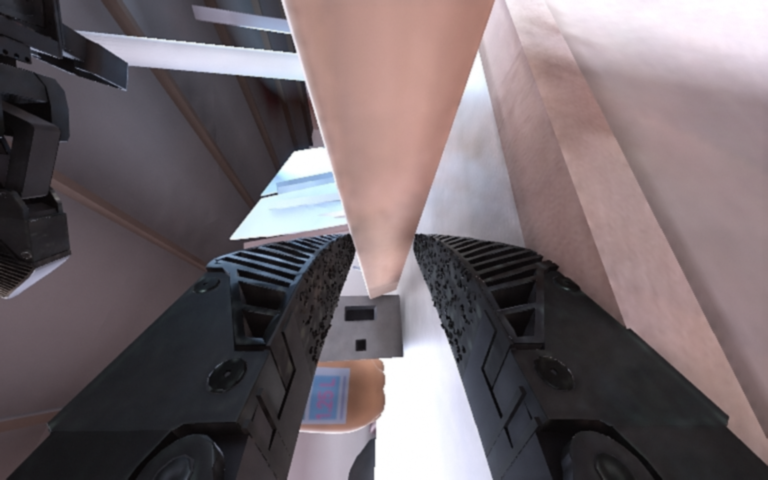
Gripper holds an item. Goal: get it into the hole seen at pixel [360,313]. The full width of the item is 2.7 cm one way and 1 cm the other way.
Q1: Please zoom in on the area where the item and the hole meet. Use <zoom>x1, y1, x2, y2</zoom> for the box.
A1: <zoom>320, 240, 430, 350</zoom>
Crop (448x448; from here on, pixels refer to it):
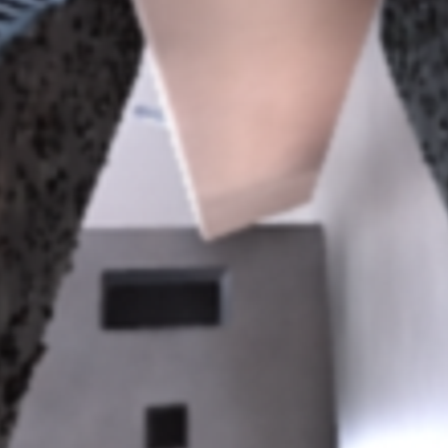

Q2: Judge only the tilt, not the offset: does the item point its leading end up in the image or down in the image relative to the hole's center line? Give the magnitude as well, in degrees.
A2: 0.6° up
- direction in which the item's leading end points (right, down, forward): [-0.01, 0.38, 0.92]
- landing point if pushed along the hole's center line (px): [248, 207]

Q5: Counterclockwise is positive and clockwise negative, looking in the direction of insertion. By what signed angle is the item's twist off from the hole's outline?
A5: +17.6°

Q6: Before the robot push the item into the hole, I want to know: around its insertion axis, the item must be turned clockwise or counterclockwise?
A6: Clockwise

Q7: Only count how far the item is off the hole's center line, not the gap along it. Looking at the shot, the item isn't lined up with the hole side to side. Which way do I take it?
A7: Left

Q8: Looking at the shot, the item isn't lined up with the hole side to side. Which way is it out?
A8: Right

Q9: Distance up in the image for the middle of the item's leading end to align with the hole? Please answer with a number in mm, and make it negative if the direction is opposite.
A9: -21.4

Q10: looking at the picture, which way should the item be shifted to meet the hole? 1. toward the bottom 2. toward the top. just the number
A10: 1
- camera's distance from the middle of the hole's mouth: 22.9 cm

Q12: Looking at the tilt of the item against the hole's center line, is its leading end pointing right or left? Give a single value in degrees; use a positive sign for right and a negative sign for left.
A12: 5.7

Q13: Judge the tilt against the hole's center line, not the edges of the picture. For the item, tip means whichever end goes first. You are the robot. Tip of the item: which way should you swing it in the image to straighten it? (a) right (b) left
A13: b

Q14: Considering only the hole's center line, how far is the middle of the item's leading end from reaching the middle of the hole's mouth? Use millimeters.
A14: Unclear from nearly end-on: about 0 to 24 mm. A look from the side would help.
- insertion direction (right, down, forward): [-0.11, 0.39, 0.91]
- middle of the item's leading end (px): [251, 201]
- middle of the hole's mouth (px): [165, 297]
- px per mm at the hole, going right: 4.3
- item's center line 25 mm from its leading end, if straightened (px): [263, 178]
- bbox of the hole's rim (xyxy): [99, 266, 231, 330]
